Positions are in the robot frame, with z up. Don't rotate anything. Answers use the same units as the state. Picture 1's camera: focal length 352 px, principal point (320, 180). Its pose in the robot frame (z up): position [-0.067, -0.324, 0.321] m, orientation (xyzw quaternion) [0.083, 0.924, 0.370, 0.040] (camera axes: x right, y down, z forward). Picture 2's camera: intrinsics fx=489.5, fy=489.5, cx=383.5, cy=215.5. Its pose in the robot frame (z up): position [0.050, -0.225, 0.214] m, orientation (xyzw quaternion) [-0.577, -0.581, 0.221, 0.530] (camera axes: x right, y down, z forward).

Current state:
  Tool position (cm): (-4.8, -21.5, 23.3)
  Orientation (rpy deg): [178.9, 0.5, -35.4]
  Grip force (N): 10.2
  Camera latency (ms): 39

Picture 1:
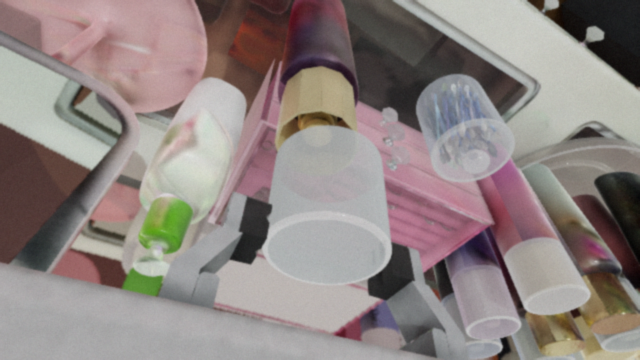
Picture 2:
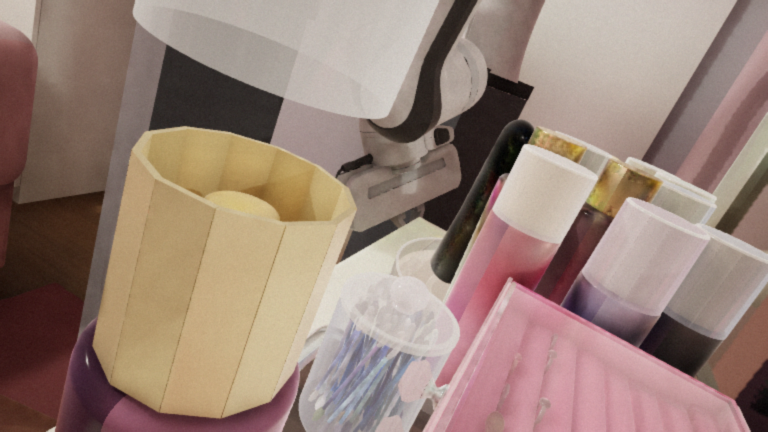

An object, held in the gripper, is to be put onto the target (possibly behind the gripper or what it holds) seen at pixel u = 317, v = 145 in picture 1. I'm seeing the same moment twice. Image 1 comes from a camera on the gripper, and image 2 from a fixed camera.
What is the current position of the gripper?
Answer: (-4.8, -21.5, 23.3)
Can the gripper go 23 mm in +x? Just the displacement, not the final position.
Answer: (2.3, 0.0, 0.0)
